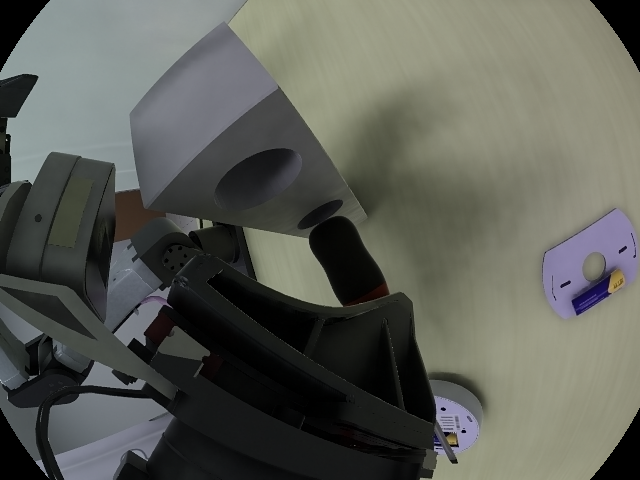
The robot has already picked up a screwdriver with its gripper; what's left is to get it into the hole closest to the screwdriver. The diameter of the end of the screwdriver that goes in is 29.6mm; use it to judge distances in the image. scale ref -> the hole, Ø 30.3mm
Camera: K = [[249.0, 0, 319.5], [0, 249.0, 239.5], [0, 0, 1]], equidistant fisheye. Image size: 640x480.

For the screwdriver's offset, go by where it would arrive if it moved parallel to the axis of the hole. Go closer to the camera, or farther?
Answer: Closer.
